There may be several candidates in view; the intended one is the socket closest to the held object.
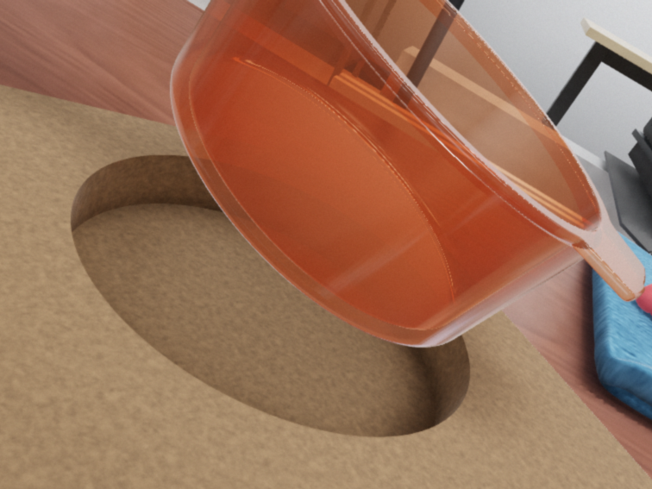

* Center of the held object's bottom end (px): x=328, y=194
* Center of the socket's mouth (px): x=287, y=273
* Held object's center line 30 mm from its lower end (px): x=430, y=91
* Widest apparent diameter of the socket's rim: 437 px
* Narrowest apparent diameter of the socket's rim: 215 px
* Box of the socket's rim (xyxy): [71, 155, 469, 436]
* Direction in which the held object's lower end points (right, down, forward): [-0.64, 0.55, 0.54]
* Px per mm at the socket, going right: 4.9
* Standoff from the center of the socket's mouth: 13.1 mm
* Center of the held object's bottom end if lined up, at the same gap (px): x=315, y=221
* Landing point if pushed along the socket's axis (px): x=302, y=242
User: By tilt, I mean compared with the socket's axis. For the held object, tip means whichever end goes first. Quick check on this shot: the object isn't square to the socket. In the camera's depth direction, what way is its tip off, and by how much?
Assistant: Away from the camera, 3°
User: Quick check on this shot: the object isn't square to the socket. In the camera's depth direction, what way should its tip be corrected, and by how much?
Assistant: Toward the camera, 3°
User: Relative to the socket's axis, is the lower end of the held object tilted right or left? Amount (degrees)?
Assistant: Left, 15°
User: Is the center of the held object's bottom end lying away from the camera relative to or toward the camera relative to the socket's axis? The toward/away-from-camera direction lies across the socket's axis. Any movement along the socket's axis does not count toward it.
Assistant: Away
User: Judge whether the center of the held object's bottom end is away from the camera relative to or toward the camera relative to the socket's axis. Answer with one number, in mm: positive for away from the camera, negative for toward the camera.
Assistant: 16.2
